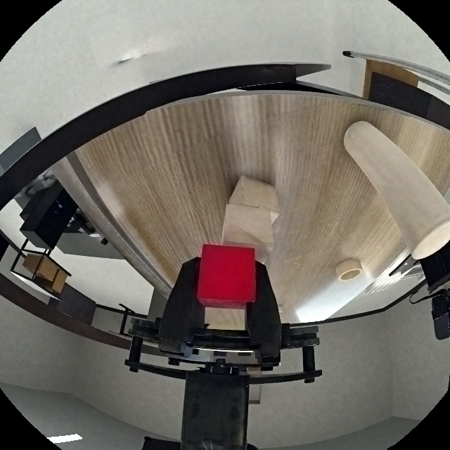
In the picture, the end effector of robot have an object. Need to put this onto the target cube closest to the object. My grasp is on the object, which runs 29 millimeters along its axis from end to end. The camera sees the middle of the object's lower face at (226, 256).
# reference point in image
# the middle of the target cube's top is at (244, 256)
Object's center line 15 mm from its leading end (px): (225, 280)
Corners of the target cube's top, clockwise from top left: (223, 240), (274, 245), (261, 269), (219, 265)
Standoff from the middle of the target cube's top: 2.9 mm
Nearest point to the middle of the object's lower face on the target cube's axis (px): (244, 260)
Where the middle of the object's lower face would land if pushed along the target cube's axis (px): (227, 252)
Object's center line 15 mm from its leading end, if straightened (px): (225, 279)
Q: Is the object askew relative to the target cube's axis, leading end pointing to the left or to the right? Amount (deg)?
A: 1° left
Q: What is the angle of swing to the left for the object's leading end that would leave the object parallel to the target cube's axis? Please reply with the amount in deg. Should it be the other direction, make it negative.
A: -1
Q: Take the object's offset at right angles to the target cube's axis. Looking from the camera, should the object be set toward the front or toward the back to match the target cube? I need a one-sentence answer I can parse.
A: It should be set toward the back.
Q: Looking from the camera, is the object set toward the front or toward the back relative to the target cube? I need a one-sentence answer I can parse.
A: It is set toward the front.
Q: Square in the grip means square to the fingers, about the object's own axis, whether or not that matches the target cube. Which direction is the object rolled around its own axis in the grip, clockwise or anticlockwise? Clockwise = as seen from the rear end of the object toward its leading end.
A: Clockwise
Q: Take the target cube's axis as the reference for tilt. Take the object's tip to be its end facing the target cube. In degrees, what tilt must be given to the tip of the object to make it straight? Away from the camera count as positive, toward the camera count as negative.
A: +7°
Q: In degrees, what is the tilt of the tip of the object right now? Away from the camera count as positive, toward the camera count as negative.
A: -7°
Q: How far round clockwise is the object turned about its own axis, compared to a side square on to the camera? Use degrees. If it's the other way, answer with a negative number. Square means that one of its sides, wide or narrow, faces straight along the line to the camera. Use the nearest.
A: 4
